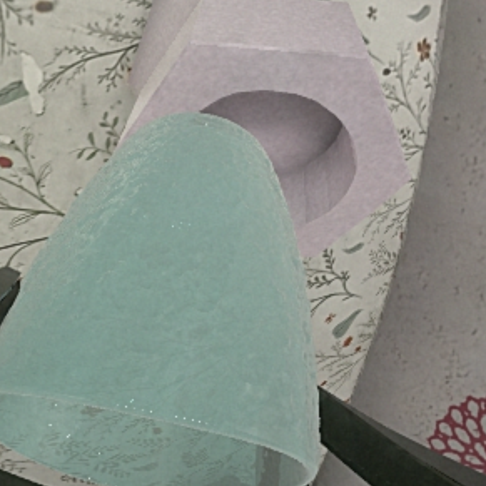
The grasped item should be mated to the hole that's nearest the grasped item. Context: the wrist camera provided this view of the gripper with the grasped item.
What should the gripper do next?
Shift the grasped item 24.3 mm to the right and 6.5 mm further from the camera. Then push it straight in.
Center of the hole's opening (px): [264, 169]
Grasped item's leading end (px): [195, 173]
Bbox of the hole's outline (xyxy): [172, 90, 356, 230]
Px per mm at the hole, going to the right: 2.7
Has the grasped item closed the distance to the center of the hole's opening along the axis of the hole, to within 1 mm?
No
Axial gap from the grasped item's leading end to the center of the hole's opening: 13.8 mm
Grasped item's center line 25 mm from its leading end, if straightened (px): [183, 227]
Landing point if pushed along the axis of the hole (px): [201, 148]
